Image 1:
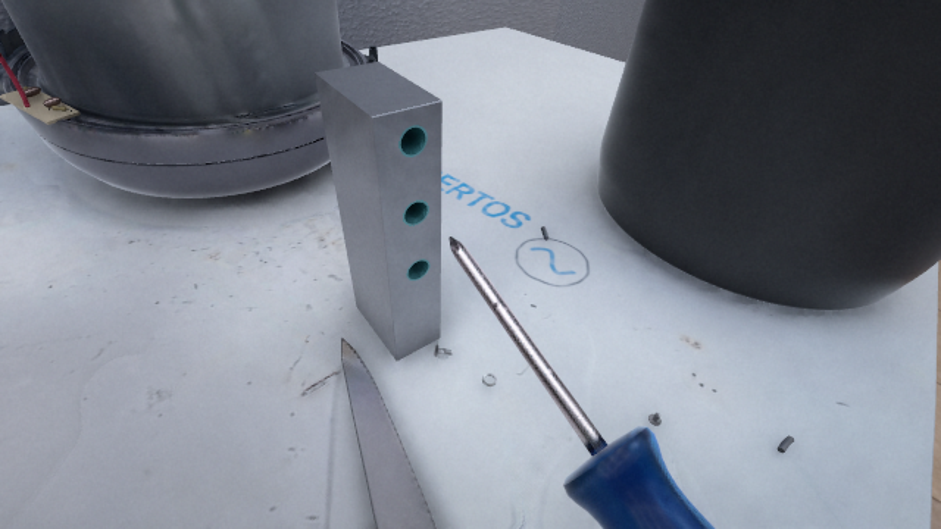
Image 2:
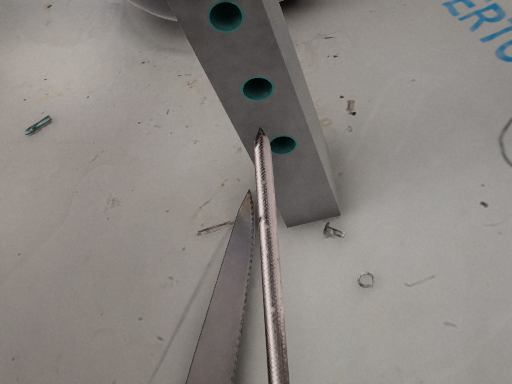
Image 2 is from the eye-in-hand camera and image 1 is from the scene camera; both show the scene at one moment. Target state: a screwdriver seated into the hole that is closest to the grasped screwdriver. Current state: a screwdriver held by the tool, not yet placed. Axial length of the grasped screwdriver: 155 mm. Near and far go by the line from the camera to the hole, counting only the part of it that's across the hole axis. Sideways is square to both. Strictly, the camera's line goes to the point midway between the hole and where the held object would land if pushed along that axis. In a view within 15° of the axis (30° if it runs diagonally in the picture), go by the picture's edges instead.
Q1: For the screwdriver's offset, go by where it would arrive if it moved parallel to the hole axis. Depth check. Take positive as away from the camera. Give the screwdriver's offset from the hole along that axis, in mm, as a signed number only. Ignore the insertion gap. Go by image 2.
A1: -2.1
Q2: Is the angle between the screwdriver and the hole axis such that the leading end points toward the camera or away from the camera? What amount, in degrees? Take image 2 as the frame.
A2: Toward, 13 degrees
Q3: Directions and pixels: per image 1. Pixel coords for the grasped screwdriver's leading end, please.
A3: (450, 237)
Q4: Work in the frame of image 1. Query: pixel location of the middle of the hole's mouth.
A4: (416, 213)
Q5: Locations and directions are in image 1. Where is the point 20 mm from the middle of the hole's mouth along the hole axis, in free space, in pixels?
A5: (451, 245)
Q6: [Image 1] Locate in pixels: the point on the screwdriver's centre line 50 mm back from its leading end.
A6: (548, 377)
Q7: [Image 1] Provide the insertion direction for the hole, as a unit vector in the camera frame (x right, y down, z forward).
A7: [-0.60, -0.56, 0.58]
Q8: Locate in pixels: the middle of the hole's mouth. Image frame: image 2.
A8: (257, 89)
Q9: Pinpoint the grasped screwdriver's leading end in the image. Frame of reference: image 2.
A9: (260, 128)
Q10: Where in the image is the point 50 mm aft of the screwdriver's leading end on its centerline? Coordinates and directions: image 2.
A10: (273, 314)
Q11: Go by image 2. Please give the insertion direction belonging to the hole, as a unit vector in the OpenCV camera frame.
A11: [-0.05, -0.78, 0.63]
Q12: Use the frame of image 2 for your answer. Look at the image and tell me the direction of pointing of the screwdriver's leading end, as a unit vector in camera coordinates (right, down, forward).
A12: [-0.05, -0.90, 0.43]
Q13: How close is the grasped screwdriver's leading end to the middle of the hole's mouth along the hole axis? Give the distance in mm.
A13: 18.6 mm
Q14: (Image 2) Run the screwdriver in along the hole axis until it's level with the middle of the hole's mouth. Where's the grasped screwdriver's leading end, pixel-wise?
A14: (257, 83)
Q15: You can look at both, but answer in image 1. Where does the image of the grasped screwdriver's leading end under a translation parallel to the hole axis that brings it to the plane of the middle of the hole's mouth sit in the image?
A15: (417, 207)
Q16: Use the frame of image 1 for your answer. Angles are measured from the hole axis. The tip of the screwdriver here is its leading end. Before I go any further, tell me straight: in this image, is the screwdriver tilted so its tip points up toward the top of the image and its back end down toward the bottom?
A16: Yes
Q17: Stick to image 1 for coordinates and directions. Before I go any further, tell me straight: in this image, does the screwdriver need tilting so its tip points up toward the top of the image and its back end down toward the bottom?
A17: No
